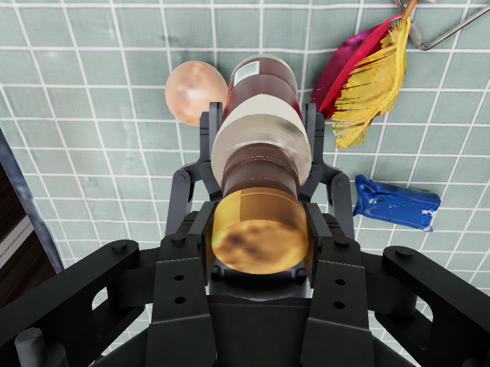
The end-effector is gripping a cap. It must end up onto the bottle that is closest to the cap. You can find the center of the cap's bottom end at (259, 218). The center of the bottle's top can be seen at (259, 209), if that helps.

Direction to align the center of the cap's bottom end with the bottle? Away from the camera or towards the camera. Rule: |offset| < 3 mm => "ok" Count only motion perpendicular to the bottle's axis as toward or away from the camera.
ok
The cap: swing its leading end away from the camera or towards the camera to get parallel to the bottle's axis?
Away
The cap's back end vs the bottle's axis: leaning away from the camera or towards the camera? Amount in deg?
Away, 10°
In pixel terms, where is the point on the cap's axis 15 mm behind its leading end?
(259, 247)
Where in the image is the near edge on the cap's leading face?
(260, 186)
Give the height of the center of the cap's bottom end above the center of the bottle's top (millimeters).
6.1 mm
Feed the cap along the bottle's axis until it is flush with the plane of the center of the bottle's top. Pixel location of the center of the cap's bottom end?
(259, 210)
